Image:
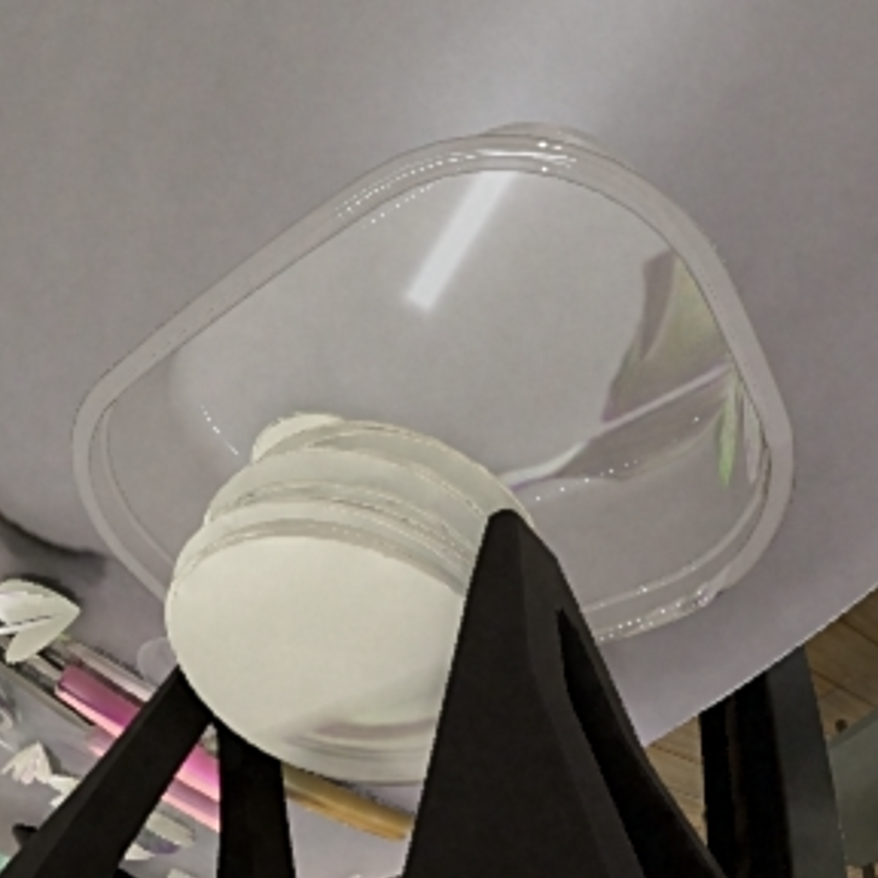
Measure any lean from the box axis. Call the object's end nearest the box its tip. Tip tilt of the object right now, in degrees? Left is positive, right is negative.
-2°
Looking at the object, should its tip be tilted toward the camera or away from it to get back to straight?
toward
